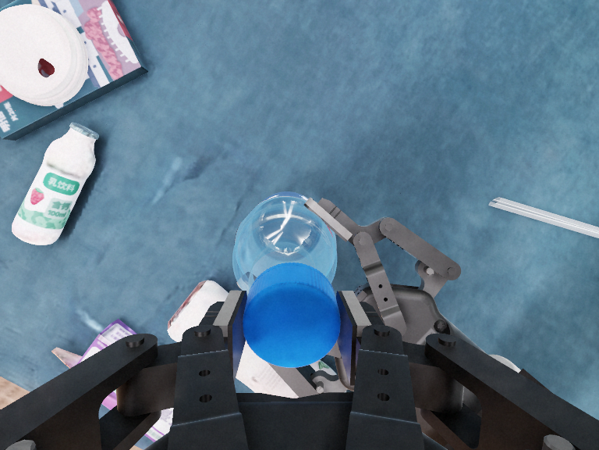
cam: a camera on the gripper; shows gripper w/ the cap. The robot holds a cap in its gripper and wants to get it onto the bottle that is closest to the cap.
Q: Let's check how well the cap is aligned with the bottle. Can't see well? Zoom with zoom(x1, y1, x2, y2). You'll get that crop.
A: zoom(210, 200, 370, 360)
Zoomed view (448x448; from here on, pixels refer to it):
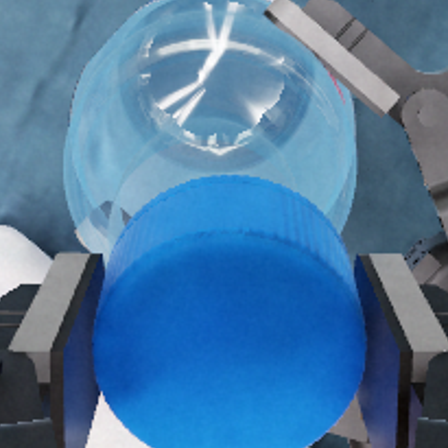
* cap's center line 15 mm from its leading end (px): (229, 338)

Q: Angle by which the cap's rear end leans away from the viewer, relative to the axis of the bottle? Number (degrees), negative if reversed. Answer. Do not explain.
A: 8

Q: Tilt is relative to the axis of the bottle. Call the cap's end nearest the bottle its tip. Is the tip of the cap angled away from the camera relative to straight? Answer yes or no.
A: no
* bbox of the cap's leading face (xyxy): [105, 174, 352, 393]
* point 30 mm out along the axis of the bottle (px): (203, 307)
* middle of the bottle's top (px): (206, 236)
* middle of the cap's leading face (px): (229, 287)
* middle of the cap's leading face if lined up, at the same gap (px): (206, 250)
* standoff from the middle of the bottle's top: 6.7 mm

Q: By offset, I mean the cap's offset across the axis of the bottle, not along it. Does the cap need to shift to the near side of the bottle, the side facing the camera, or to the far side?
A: near

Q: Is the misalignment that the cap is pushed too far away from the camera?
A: Yes
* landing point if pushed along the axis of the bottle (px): (229, 273)
